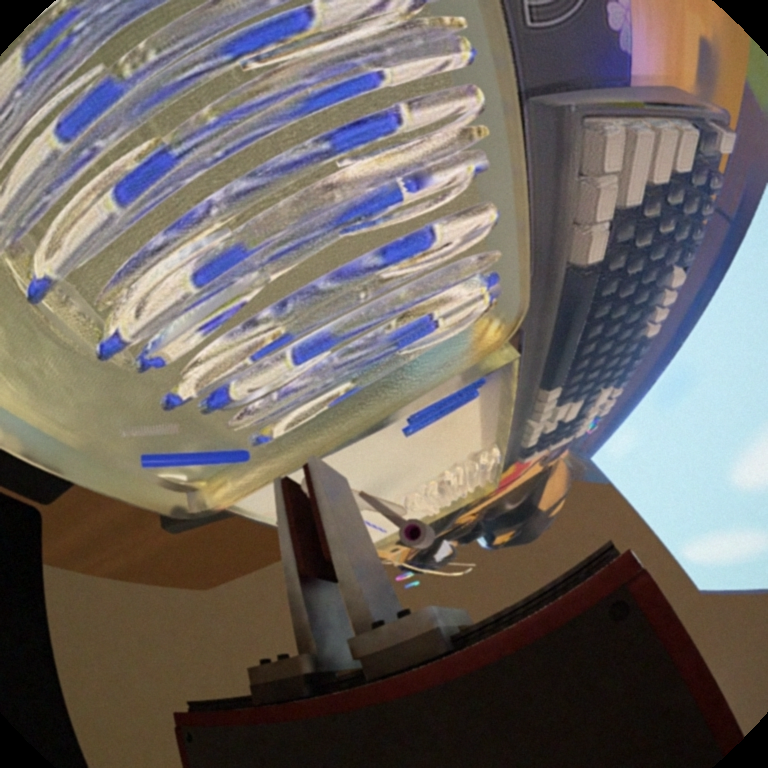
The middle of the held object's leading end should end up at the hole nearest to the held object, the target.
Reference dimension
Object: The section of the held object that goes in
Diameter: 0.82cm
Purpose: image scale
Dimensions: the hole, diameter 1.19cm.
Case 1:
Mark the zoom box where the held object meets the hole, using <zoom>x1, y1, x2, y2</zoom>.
<zoom>360, 460, 460, 560</zoom>
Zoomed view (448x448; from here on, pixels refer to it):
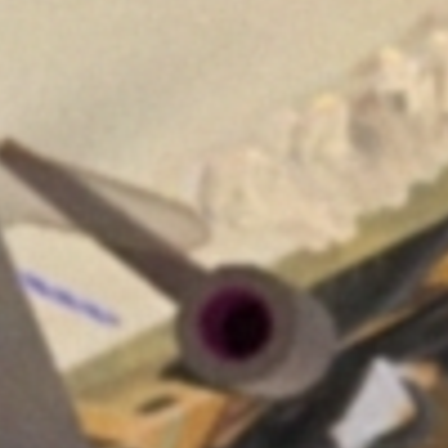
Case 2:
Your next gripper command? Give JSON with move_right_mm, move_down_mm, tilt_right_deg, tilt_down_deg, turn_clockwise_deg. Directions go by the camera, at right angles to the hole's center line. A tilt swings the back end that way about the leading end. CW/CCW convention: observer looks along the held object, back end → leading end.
{"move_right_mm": 1.6, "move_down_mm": 13.6, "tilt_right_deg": 4, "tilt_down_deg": -3, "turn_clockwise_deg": 0}
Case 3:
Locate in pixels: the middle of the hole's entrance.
(235, 324)
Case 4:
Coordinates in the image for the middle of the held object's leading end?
(202, 235)
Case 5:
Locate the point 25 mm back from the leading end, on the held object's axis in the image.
(151, 221)
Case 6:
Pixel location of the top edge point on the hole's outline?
(234, 290)
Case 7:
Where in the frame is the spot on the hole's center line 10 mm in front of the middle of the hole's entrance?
(222, 319)
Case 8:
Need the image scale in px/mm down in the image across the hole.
5.7
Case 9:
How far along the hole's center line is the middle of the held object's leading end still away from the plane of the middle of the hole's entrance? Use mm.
Hard to tell from nearly end-on: about 8 to 36 mm. A look from the side would help.
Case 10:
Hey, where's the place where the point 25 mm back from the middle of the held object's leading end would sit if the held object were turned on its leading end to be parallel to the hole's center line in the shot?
(162, 212)
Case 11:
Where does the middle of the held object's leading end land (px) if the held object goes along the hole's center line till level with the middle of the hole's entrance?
(225, 248)
